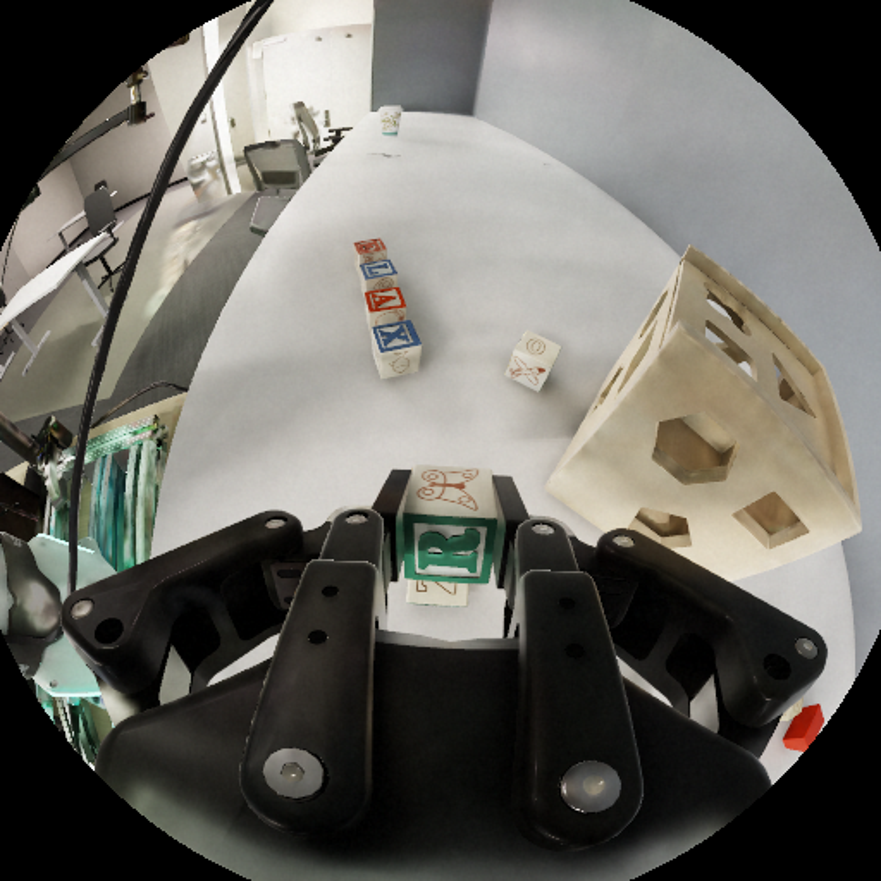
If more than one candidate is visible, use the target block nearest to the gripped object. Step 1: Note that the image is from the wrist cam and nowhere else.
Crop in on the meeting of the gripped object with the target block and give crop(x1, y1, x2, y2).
crop(300, 440, 520, 660)
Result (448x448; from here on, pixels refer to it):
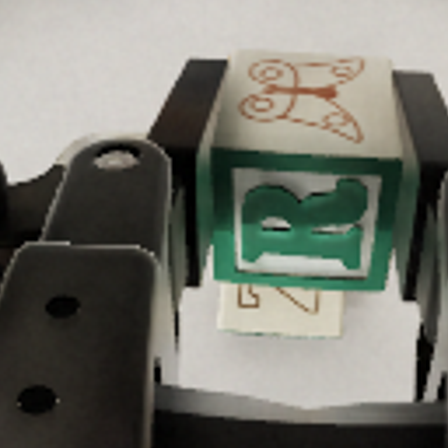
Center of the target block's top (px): (285, 272)
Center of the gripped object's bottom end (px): (302, 230)
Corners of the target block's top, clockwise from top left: (227, 204), (349, 213), (344, 339), (216, 331)
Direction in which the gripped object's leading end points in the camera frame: [-0.03, 0.91, 0.41]
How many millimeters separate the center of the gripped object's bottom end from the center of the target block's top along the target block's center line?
Unclear from nearly end-on: probably 26 to 44 mm. A look from the side would help.
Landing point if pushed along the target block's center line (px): (286, 255)
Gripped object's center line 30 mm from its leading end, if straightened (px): (324, 195)
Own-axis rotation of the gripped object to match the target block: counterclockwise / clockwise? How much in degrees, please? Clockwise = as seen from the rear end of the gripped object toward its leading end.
Counterclockwise, 2 deg
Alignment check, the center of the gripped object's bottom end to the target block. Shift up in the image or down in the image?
Down
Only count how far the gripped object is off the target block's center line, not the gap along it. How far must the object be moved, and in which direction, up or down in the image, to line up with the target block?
4.0 mm down
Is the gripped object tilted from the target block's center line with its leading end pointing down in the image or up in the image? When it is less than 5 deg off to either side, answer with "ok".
Down
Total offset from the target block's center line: 4.0 mm
